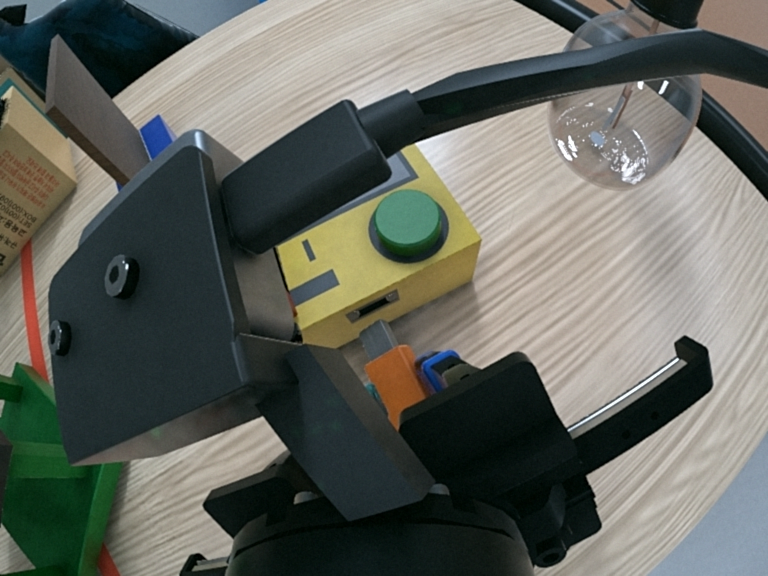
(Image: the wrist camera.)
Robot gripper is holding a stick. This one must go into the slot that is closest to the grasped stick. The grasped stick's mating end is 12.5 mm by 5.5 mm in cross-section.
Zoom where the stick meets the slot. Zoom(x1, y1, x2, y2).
zoom(320, 270, 480, 430)
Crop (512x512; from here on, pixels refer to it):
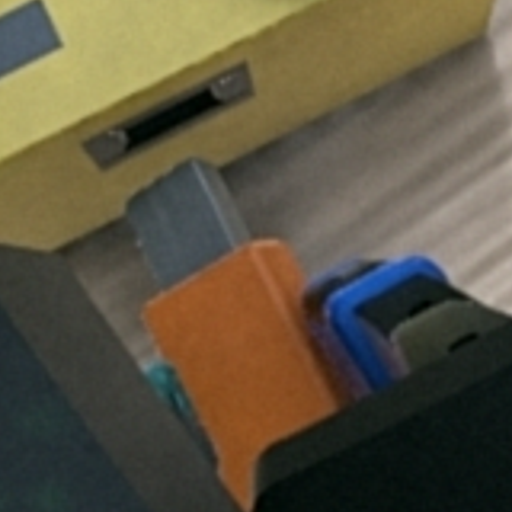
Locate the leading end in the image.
(164, 177)
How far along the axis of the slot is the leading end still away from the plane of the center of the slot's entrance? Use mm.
7.0 mm
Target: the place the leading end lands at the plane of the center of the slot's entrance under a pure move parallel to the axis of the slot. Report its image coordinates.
(142, 132)
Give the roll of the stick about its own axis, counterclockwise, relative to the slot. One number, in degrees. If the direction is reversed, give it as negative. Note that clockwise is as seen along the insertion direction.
27
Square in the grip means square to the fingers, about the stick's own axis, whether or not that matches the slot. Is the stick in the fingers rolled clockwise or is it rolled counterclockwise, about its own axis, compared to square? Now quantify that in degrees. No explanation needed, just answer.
14° counterclockwise
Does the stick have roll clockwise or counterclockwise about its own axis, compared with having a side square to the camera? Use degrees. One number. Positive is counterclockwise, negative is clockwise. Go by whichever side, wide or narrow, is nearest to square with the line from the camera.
28
